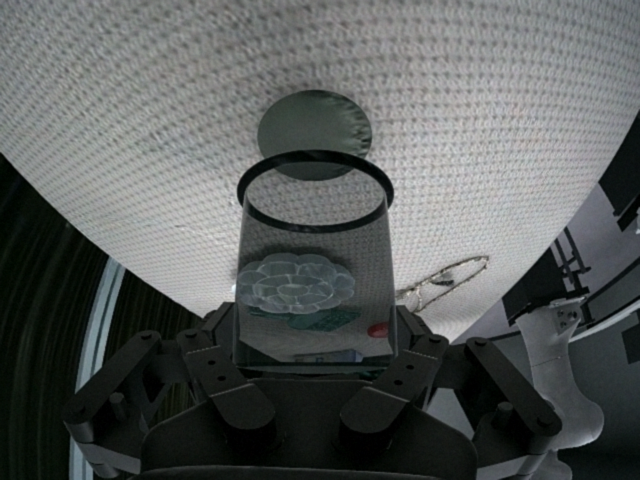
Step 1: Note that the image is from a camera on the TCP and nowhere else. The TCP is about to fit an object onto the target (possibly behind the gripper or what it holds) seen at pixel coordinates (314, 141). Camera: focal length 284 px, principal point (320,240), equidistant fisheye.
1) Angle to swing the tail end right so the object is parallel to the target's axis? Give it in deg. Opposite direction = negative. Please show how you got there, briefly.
Leading end at (314,195)
50 mm back along its center line: (314,279)
If it were straight, that would be at (316,272)
The difference has a component of 1.9 px left
At about 1.98 px/mm, that's 1.9 / 1.98 = 1.0 mm
Its tail end leans asin(1.0 / 50) = 1° that way, so its leading end points right
=> 1

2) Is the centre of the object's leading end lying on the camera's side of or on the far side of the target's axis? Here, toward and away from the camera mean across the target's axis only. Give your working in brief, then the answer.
Leading end at (314,195), target at (314,141)
Gap along the axis ≈ 43.4 mm
Pushed straight on, it lands at (314,149)
Its miss has a component of 7.5 px away from the camera
Scale that way ≈ 1.14 px/mm
Offset = 7.5 / 1.14 = 6.6 mm
=> Far side

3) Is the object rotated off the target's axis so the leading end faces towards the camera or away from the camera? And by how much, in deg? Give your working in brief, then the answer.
Leading end at (314,195)
50 mm back along its center line: (314,279)
If it were straight, that would be at (316,272)
The difference has a component of 8.3 px away from the camera
At about 0.85 px/mm, that's 8.3 / 0.85 = 9.8 mm
Its tail end leans asin(9.8 / 50) = 11° that way, so its leading end points towards the camera
=> 11° towards
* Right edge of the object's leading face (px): (389,196)
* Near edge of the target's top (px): (314,90)
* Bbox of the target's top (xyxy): [257, 92, 372, 181]
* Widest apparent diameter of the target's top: 115 px
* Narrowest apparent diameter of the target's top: 89 px
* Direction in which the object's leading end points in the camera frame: [0.00, -0.93, 0.37]
